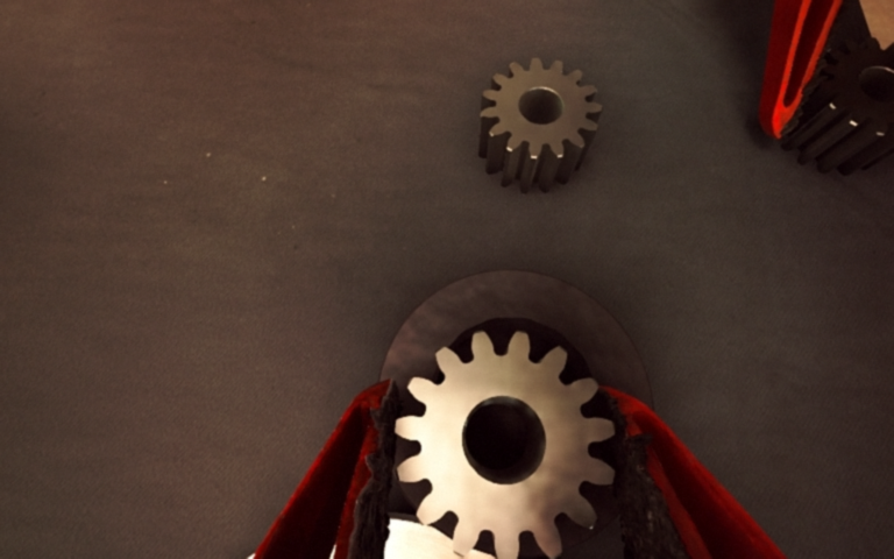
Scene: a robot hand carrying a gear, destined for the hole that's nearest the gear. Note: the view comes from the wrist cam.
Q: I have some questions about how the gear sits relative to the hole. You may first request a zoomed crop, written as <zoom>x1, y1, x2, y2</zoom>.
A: <zoom>350, 199, 710, 559</zoom>
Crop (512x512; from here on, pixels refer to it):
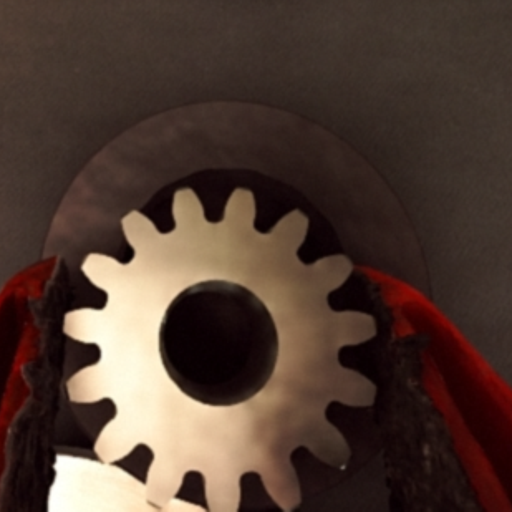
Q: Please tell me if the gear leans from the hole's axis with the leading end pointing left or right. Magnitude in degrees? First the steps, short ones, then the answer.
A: Leading end at [207, 336]
20 mm back along its center line: [215, 340]
If it were straight, that would be at [217, 341]
The difference has a component of 2.5 px left
At about 7.16 px/mm, that's 2.5 / 7.16 = 0.3 mm
Its tail end leans asin(0.3 / 20) = 1° that way, so its leading end points right
Final answer: right, 1 degree
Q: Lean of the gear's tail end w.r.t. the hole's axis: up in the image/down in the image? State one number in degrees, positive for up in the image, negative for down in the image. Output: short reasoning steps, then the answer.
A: Leading end at [207, 336]
20 mm back along its center line: [215, 340]
If it were straight, that would be at [217, 341]
The difference has a component of 1.7 px up in the image
At about 7.59 px/mm, that's 1.7 / 7.59 = 0.2 mm
Its tail end leans asin(0.2 / 20) = 1° that way, so its leading end points down in the image
Final answer: 1
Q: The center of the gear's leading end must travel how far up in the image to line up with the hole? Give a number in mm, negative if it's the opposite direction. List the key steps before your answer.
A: Leading end at [207, 336], hole at [231, 284]
Gap along the axis ≈ 3.7 mm
Pushed straight in, it lands at [205, 336]
Its miss has a component of 51.2 px down in the image
Scale that way ≈ 5.88 px/mm
Offset = 51.2 / 5.88 = 8.7 mm
Final answer: 8.7
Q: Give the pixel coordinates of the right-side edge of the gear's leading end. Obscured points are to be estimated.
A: [333, 337]
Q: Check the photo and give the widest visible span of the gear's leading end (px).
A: 264 px
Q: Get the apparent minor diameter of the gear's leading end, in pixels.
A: 246 px
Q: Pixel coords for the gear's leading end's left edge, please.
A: [83, 336]
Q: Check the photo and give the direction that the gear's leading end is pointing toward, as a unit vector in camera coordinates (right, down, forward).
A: [0.05, 0.32, 0.95]
